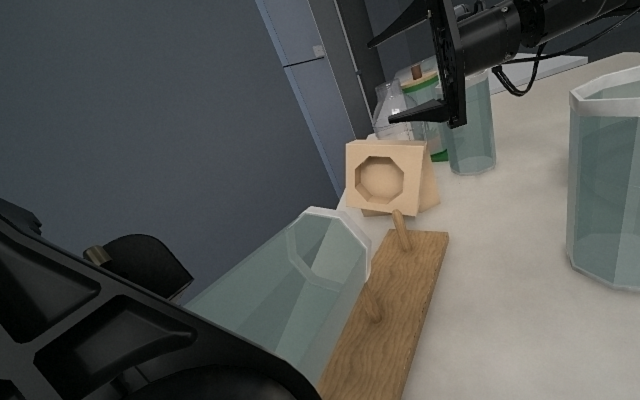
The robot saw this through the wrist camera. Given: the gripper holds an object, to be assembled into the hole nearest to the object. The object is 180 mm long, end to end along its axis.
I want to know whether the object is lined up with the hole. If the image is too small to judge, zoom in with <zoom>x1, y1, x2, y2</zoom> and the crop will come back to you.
<zoom>220, 70, 530, 380</zoom>
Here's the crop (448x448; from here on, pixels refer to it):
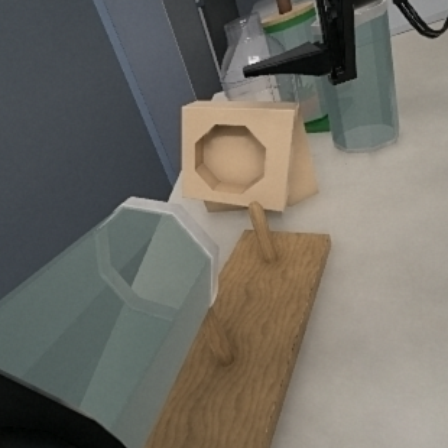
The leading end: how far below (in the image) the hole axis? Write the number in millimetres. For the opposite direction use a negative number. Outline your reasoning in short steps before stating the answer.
Leading end at (157, 256), hole at (228, 160)
Gap along the axis ≈ 206.9 mm
Pushed straight in, it lands at (233, 164)
Its miss has a component of 3.9 px down in the image
Scale that way ≈ 0.84 px/mm
Offset = 3.9 / 0.84 = 4.6 mm
Final answer: +4.6
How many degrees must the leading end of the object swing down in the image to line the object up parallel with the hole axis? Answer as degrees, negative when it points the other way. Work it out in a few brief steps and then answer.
Leading end at (157, 256)
50 mm back along its center line: (117, 306)
If it were straight, that would be at (117, 305)
The difference has a component of 1.1 px down in the image
At about 1.54 px/mm, that's 1.1 / 1.54 = 0.7 mm
Its tail end leans asin(0.7 / 50) = 1° that way, so its leading end points up in the image
Final answer: +1
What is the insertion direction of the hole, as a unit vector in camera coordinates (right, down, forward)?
[0.45, -0.34, 0.83]
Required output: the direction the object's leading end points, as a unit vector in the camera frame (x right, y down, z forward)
[0.45, -0.35, 0.82]
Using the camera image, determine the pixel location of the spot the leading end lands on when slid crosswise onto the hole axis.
(148, 247)
